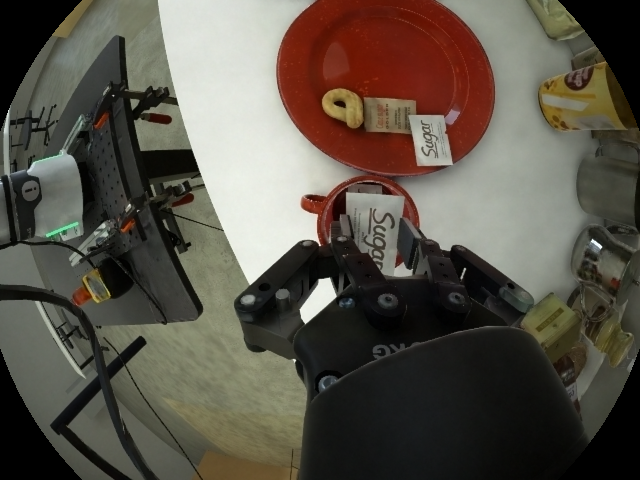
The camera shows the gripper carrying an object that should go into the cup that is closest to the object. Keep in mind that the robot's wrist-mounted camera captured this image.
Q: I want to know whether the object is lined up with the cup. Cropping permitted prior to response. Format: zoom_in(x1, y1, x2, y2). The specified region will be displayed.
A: zoom_in(280, 150, 440, 310)
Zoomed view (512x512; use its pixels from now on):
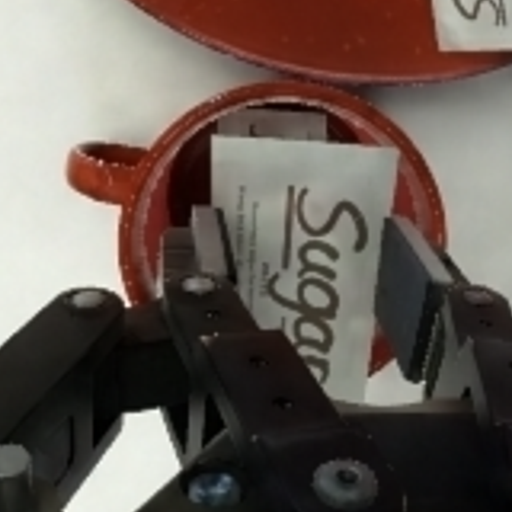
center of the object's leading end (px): x=292, y=283
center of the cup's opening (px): x=284, y=252
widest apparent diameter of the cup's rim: 305 px
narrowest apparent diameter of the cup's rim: 296 px
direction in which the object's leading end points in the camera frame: [0.12, -0.28, 0.95]
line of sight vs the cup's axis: 15.6 degrees

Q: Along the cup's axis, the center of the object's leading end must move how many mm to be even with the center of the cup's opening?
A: Hard to tell at this size: roughly 28 to 49 mm. A closer look would settle it.
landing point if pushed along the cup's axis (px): x=285, y=245

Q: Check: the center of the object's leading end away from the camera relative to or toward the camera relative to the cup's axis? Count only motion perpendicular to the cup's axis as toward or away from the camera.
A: toward

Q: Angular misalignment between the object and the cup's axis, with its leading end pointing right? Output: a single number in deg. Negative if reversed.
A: -2.5

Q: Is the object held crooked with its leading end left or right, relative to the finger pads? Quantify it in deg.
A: Can't tell exactly from this view: somewhere between 40.0 degrees left and 21.0 degrees right. I'd look again from closer, or from another side.
